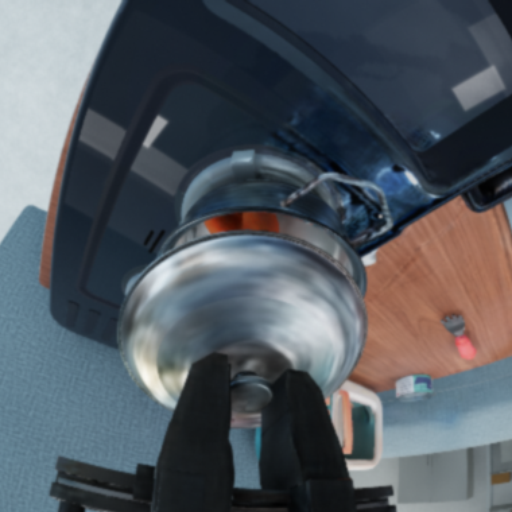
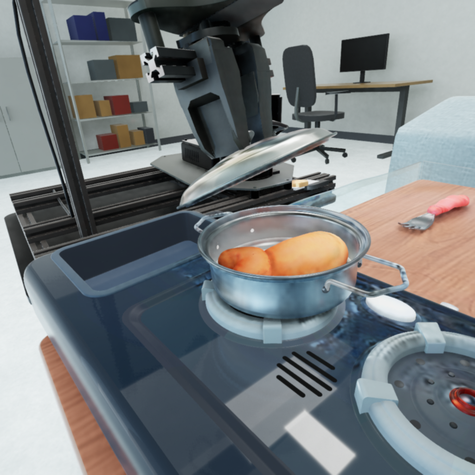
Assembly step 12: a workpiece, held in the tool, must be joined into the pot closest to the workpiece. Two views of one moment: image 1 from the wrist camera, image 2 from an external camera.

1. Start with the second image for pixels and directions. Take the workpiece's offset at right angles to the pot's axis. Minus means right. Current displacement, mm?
13.8 mm
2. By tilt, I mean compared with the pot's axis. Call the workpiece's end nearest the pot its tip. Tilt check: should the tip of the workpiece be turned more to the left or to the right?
left
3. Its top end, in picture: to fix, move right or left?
right
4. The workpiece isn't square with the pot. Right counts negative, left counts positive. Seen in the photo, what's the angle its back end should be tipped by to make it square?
-23°
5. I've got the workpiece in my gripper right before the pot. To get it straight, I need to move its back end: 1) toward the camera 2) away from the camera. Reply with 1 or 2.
1
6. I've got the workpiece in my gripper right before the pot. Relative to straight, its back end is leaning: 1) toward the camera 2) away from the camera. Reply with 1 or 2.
2
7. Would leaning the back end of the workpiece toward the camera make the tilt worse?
No
